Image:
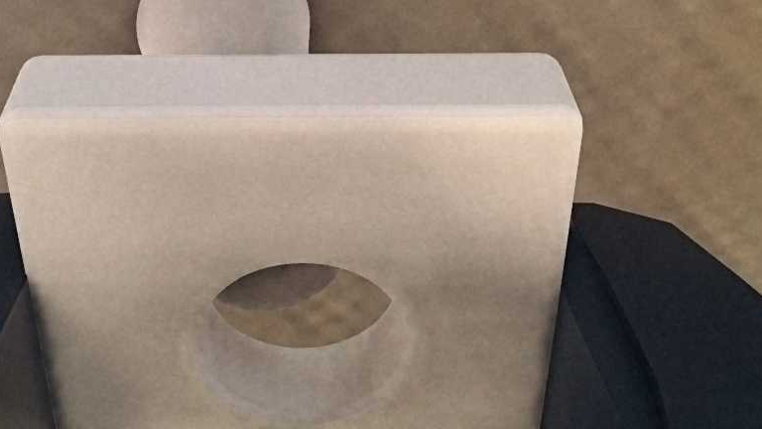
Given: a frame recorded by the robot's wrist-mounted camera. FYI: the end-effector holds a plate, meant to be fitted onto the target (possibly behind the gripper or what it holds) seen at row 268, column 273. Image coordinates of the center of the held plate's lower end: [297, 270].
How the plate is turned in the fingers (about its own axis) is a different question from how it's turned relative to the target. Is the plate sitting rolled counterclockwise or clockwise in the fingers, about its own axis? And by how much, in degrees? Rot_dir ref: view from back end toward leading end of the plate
counterclockwise, 1°

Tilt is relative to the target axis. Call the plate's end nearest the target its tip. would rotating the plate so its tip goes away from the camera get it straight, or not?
yes

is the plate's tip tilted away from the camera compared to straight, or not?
no

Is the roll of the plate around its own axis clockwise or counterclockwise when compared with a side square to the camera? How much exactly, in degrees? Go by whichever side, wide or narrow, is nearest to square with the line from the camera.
counterclockwise, 1°

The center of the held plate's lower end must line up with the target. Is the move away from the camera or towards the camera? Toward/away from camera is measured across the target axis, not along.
away

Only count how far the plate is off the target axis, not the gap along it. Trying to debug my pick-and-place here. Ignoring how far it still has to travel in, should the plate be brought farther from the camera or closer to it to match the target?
Farther

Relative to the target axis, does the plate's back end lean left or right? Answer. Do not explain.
left

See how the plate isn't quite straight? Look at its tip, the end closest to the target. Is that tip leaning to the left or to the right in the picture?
Right

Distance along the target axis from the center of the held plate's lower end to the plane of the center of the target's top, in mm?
5.6 mm

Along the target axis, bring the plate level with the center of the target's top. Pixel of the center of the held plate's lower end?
[289, 236]
